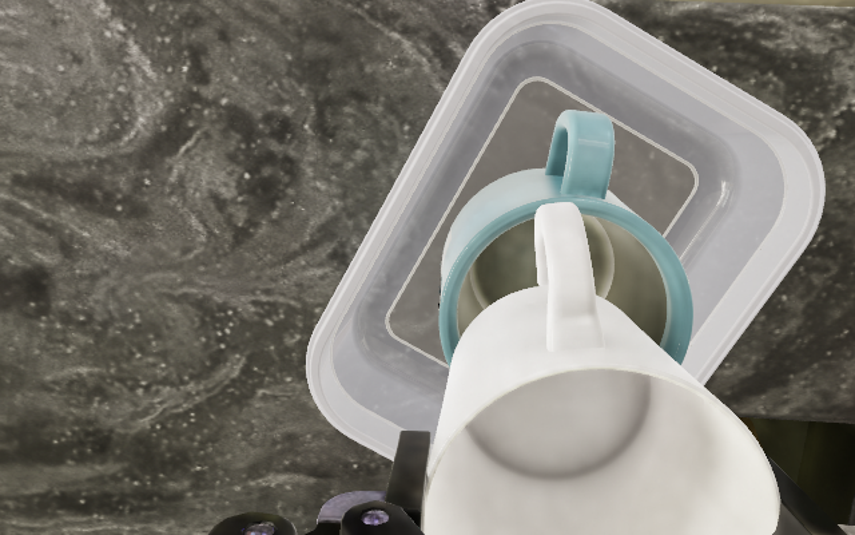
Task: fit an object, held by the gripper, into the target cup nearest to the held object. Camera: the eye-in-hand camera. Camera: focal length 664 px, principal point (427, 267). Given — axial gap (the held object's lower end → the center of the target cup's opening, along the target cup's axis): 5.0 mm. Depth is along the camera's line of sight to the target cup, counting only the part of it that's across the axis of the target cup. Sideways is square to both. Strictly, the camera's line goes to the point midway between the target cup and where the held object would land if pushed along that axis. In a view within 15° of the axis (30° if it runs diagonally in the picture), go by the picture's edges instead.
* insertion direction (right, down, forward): [0.06, -0.24, 0.97]

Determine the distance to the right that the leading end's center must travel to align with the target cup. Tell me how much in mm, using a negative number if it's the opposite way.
10.7

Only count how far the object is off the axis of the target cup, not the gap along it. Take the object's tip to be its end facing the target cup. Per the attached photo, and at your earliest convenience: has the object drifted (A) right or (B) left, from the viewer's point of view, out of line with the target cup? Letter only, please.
B
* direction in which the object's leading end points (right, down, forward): [0.07, -0.20, 0.98]
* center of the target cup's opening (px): (564, 323)
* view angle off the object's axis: 22 deg
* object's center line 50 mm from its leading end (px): (572, 457)
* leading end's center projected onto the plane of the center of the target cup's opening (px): (548, 377)
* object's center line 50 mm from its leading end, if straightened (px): (572, 465)
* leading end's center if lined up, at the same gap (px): (567, 328)

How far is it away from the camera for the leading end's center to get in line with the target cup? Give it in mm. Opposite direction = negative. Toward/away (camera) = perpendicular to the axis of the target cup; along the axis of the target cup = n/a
-16.0

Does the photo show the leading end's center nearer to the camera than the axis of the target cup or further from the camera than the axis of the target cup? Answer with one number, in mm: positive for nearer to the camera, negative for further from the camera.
-16.0
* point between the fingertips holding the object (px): (573, 462)
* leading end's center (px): (550, 383)
